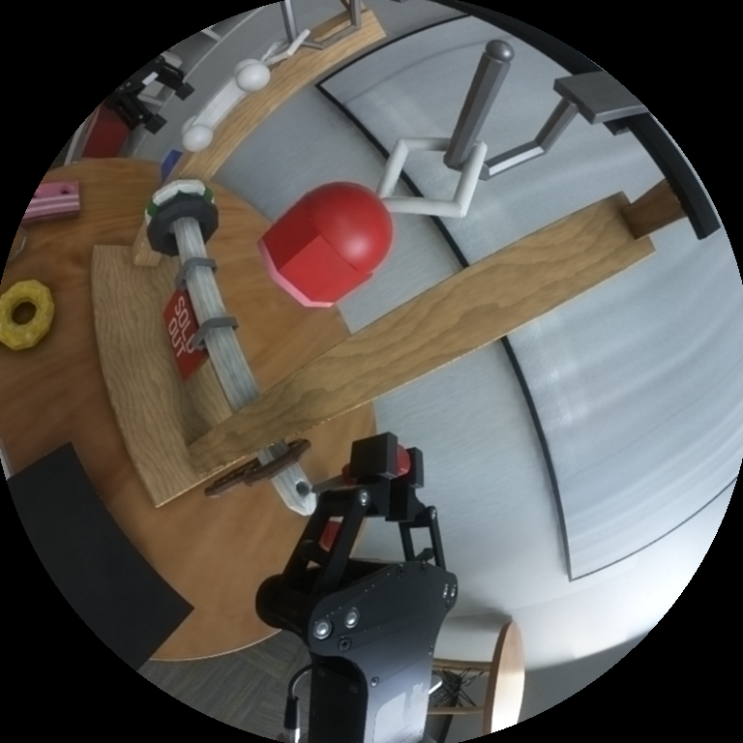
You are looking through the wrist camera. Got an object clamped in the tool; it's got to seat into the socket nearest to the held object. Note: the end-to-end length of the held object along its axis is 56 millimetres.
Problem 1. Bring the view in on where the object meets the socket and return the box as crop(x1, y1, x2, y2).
crop(280, 450, 380, 550)
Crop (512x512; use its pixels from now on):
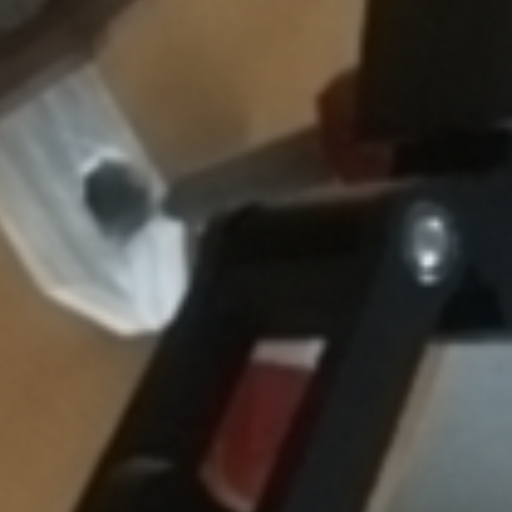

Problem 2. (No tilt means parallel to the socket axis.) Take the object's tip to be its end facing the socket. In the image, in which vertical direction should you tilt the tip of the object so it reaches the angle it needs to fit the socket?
Up

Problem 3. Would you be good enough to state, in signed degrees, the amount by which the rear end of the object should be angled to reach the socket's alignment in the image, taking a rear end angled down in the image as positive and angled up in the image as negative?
+4.6°

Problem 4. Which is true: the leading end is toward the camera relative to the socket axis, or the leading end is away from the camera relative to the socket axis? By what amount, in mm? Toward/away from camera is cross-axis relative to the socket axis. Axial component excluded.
Away, 2.2 mm

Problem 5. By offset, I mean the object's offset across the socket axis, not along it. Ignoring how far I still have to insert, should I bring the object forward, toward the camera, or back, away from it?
I should bring it forward.

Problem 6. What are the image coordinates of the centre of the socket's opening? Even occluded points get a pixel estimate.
(117, 192)

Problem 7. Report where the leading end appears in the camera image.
(168, 209)

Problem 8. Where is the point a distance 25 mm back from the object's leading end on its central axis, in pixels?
(345, 146)

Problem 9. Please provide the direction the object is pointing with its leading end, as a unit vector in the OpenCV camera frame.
[-0.79, 0.49, 0.38]

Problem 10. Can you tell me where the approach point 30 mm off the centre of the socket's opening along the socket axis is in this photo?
(329, 140)

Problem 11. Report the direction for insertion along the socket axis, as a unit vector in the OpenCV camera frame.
[-0.80, 0.42, 0.42]

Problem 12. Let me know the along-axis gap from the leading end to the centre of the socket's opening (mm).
4.6 mm

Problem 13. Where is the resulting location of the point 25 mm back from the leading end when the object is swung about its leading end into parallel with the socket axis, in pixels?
(349, 167)

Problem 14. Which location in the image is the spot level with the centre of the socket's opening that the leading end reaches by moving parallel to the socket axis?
(139, 215)
